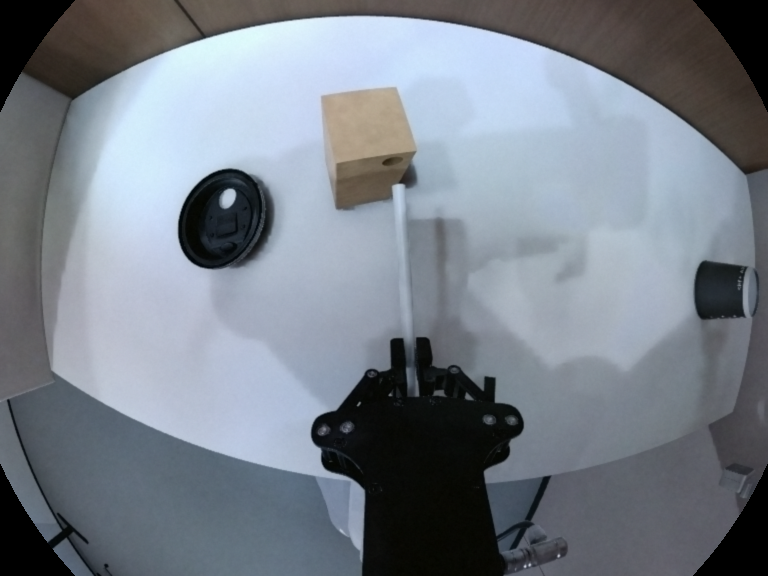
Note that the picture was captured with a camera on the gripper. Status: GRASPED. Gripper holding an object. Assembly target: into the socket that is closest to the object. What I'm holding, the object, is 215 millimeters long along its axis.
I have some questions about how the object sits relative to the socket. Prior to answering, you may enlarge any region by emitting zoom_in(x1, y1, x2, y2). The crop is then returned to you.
zoom_in(350, 120, 450, 220)
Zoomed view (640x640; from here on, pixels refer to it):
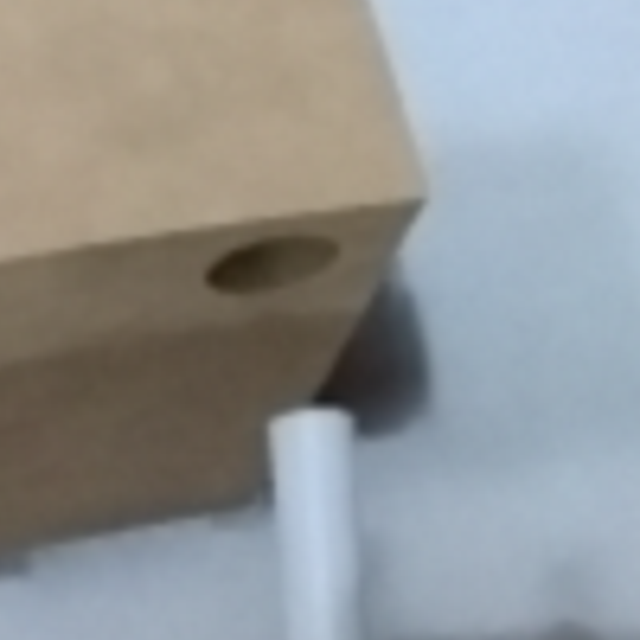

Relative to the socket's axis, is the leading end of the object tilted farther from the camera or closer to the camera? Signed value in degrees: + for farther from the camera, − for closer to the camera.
-3

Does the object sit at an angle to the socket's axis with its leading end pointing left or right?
right

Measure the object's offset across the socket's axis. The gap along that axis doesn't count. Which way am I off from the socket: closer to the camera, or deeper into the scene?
Deeper into the scene.

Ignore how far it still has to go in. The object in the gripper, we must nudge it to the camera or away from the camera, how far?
To the camera, 6.5 mm.
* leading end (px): (311, 420)
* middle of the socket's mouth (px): (272, 264)
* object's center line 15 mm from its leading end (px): (322, 581)
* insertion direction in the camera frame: [-0.23, -0.97, -0.02]
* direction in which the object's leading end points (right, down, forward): [-0.06, -0.99, -0.10]
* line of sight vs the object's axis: 76°
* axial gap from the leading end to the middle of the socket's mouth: 13.4 mm
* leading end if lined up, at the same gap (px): (309, 399)
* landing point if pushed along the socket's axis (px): (276, 290)
